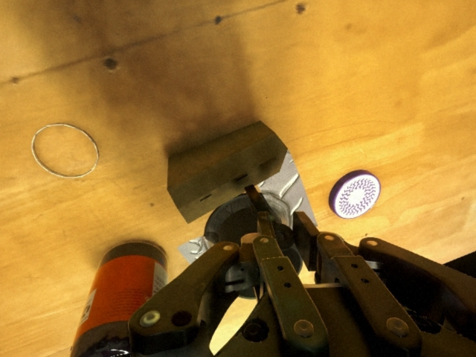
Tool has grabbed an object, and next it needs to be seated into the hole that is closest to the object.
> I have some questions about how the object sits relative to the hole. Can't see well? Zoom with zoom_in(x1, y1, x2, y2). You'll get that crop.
zoom_in(200, 140, 300, 240)
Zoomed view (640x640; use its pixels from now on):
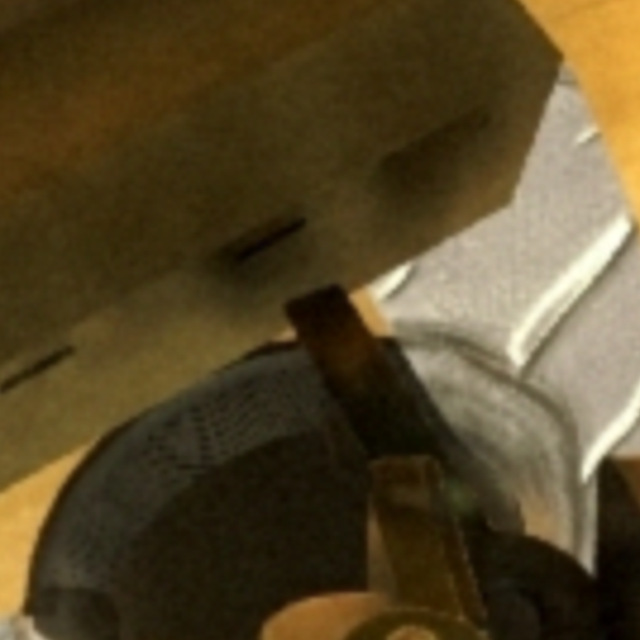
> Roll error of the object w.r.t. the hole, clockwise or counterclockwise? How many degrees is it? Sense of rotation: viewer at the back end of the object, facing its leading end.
Hard to tell from this view: somewhere between 33 degrees clockwise and 0 degrees. A closer look or another angle would help.
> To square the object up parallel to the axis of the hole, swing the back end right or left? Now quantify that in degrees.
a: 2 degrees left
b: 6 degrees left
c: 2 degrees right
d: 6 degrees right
c
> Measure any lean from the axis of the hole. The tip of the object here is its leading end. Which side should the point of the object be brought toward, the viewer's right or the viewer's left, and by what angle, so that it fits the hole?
The viewer's left, 2°
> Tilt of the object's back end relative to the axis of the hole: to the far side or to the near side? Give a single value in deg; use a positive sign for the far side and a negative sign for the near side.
-12
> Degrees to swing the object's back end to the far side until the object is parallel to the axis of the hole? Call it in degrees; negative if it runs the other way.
12
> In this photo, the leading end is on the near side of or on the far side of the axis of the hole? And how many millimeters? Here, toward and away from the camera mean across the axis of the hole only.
2 mm to the far side
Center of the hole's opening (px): (270, 240)
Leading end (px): (310, 292)
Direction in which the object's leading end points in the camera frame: [-0.43, -0.72, 0.54]
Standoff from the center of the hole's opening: 8 mm
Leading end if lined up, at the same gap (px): (304, 289)
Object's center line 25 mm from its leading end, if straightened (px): (424, 458)
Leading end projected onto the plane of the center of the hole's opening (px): (276, 243)
